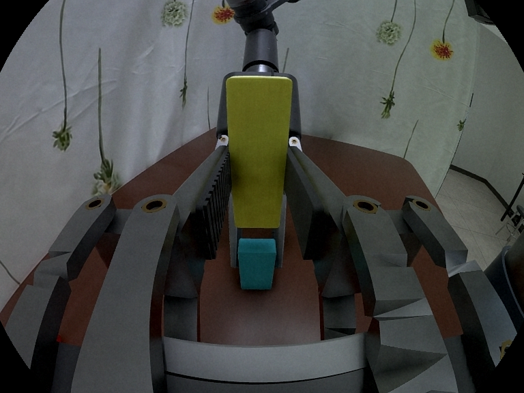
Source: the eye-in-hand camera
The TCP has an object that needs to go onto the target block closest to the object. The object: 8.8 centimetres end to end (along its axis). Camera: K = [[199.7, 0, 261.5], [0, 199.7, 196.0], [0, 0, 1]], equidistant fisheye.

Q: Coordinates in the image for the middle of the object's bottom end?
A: (257, 221)

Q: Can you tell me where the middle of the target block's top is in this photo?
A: (257, 245)

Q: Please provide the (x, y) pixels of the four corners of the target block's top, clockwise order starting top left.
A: (239, 237), (274, 238), (276, 252), (237, 252)

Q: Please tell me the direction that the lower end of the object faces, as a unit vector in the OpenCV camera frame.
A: [-0.02, 0.79, 0.61]

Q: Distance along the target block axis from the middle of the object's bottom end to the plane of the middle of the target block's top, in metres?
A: 0.026 m

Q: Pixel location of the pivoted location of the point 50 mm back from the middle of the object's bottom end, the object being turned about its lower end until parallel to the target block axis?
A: (258, 150)

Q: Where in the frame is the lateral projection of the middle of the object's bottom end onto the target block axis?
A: (257, 220)

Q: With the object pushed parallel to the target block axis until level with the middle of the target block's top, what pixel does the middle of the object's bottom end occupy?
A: (256, 245)

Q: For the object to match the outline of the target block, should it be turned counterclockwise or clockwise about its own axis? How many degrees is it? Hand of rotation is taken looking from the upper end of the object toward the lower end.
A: counterclockwise, 1 deg

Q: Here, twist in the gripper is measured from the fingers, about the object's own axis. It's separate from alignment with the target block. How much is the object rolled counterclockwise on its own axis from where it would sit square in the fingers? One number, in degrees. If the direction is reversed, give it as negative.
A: -1

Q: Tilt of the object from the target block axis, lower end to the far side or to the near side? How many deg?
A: far side, 1 deg

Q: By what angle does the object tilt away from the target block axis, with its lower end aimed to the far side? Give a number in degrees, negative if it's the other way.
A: 1
